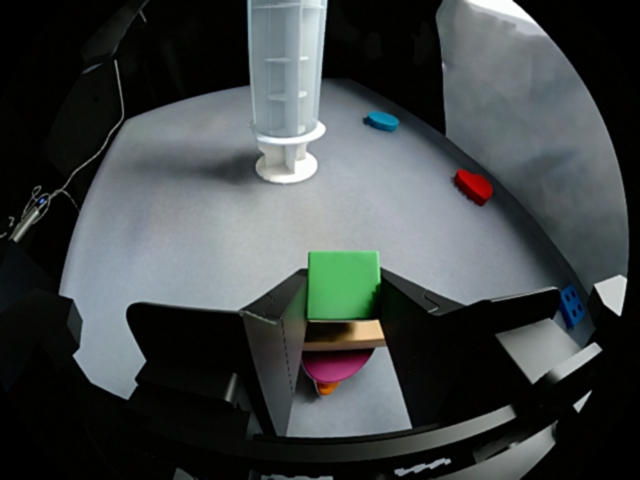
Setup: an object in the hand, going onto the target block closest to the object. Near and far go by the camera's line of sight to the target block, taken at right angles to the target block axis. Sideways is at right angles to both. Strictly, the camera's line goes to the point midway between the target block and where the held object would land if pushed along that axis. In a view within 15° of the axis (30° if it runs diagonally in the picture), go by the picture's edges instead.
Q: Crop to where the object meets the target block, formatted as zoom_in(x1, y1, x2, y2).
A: zoom_in(220, 160, 450, 390)
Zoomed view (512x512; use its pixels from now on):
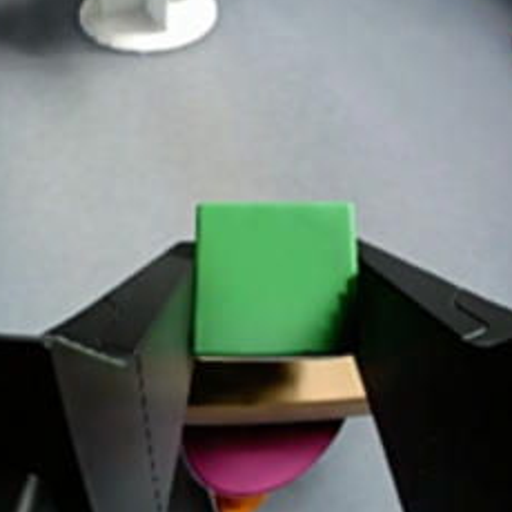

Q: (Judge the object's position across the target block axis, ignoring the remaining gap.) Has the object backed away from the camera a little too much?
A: Yes

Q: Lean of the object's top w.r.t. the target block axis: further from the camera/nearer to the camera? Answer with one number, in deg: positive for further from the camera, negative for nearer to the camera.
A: -18

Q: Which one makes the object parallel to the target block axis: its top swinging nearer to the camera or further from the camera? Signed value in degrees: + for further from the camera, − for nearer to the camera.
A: 18

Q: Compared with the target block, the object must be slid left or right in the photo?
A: Right

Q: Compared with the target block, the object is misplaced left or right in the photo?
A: Left

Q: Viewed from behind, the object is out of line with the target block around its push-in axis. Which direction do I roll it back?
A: Counterclockwise

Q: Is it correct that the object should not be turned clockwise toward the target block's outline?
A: Yes

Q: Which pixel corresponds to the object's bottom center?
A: (266, 298)

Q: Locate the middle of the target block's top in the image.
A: (299, 357)

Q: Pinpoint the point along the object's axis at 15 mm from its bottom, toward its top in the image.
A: (271, 287)

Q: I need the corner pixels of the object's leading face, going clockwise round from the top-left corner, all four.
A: (202, 236), (330, 237), (334, 360), (199, 360)

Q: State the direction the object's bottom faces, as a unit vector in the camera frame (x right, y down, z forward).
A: [0.02, 0.36, 0.93]

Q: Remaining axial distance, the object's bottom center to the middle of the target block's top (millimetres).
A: 9 mm

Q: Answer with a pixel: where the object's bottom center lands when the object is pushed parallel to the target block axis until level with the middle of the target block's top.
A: (261, 314)

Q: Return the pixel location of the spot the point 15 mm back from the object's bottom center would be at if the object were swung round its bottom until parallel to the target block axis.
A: (277, 266)

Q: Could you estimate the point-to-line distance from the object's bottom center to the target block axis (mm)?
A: 14
